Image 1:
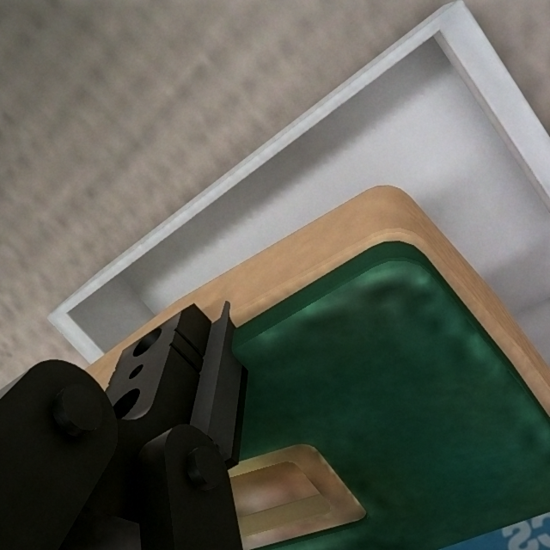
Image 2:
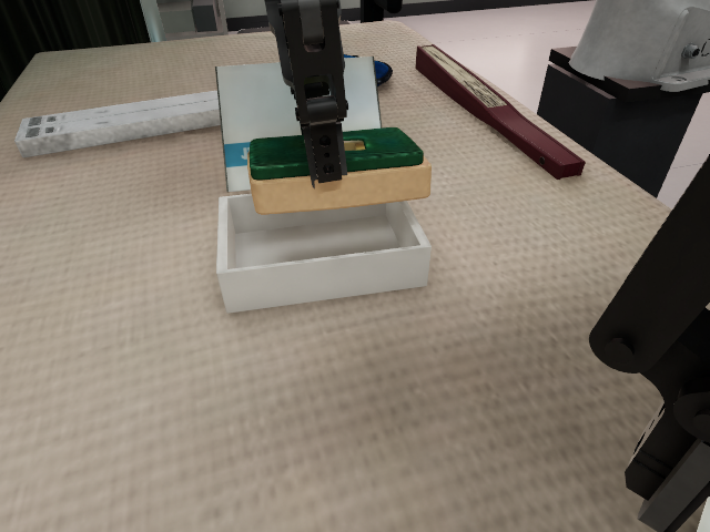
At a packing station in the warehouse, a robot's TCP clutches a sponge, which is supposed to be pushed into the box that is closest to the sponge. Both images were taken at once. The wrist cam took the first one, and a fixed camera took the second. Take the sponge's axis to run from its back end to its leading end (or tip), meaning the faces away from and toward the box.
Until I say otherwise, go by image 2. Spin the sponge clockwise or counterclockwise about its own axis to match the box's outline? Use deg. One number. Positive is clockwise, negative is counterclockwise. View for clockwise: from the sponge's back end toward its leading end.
-1
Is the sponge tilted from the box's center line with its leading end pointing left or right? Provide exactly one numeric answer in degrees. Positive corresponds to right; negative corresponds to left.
1
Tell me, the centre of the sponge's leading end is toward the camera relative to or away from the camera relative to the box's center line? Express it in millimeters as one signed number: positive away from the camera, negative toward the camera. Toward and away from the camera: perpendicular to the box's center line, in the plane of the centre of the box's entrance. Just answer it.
4.0
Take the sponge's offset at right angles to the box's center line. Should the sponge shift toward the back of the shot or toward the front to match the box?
Toward the front
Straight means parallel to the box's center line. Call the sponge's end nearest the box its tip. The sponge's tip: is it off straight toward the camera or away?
Toward, by 9°.
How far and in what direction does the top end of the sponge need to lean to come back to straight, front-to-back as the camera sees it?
9° toward the camera
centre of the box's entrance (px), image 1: [324, 322]
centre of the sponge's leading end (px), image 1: [274, 398]
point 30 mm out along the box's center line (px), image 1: [311, 386]
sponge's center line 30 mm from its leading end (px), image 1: [263, 504]
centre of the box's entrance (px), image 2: [318, 219]
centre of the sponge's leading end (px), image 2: [336, 188]
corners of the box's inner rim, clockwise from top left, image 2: [229, 196], [389, 179], [420, 245], [226, 268]
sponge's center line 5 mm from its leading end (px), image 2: [336, 181]
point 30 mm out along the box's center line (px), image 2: [315, 180]
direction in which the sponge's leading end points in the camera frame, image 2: [0.04, 0.86, 0.51]
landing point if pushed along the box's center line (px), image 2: [337, 214]
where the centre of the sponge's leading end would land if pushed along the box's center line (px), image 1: [288, 354]
